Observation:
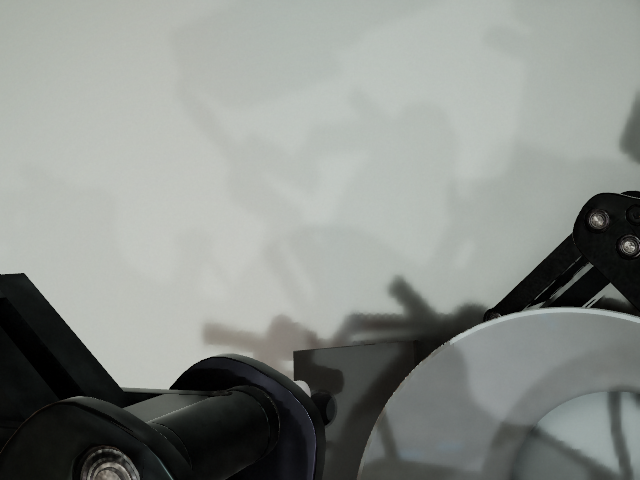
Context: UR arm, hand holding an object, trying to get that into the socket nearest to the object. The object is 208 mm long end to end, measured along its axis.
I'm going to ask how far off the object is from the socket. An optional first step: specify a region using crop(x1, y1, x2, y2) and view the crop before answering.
crop(230, 310, 400, 480)
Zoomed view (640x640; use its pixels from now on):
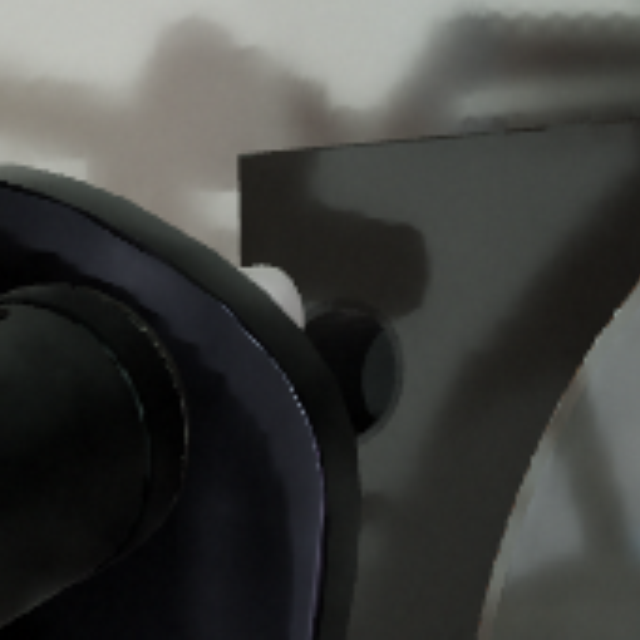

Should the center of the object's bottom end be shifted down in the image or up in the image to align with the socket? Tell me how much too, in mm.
Down, 3.6 mm

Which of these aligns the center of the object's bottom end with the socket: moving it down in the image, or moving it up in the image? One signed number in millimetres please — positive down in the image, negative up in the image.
3.6

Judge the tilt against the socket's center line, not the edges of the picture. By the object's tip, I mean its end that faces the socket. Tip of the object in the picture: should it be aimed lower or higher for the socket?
lower

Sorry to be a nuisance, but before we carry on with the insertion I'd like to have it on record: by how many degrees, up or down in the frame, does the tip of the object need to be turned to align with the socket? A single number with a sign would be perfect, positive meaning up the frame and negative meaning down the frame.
-7°

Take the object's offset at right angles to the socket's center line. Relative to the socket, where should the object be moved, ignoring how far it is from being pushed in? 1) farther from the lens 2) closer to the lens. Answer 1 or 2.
1

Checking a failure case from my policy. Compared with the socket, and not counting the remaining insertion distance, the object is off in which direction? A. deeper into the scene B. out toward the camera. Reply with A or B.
B

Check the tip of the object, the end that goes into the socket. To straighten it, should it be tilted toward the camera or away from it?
Away from it

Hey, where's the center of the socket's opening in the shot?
(340, 375)

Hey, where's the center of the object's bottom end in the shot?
(262, 321)

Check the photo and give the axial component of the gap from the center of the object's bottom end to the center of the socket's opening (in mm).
29.1 mm

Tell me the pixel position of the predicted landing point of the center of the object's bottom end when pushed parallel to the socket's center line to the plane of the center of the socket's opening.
(440, 337)
